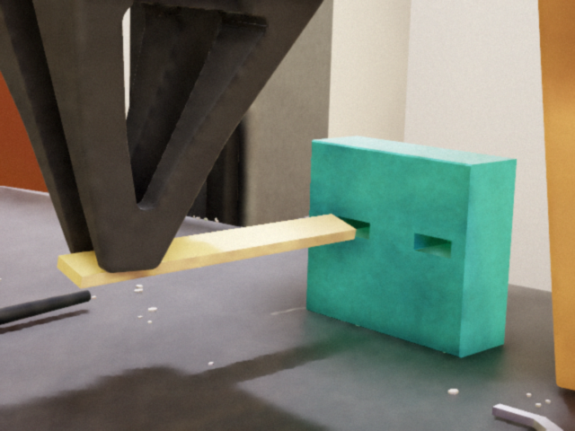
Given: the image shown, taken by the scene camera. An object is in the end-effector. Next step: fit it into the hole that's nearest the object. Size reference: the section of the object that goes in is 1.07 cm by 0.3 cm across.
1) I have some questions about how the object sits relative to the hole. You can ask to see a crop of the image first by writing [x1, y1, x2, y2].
[220, 130, 430, 340]
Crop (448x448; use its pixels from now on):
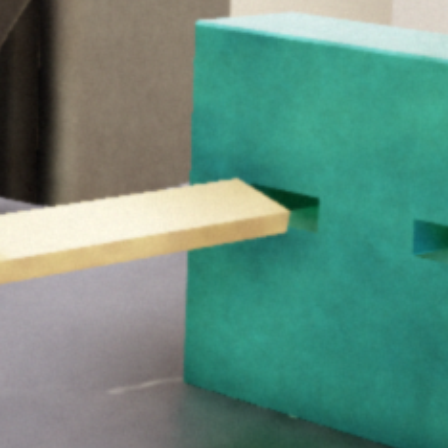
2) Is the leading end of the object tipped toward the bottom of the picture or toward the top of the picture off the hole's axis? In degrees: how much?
0.3° down
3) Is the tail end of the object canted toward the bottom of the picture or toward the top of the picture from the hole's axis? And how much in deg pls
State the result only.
0.3° up
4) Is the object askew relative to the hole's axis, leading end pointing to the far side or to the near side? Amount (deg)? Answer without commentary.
0.8° to the near side
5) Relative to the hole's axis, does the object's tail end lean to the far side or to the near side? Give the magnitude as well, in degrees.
0.8° to the far side
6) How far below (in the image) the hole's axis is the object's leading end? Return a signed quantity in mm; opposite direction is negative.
-0.8
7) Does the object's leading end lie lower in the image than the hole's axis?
no
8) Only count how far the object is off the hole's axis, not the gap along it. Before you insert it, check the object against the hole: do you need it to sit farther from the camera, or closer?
Farther
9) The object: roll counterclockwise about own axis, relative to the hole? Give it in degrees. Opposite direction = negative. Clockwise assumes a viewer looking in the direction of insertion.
-13.7
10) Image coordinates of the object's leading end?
(263, 204)
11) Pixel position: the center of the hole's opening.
(283, 207)
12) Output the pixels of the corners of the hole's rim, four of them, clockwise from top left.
(250, 182), (319, 198), (318, 233), (249, 217)
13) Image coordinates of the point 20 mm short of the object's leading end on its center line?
(149, 223)
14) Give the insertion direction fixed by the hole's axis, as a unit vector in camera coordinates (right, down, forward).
[0.72, -0.11, 0.68]
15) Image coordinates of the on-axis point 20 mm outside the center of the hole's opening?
(175, 226)
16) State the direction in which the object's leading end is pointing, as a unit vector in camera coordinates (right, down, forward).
[0.73, -0.11, 0.67]
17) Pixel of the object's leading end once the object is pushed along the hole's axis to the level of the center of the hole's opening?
(295, 199)
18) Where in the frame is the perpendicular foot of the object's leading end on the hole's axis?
(251, 213)
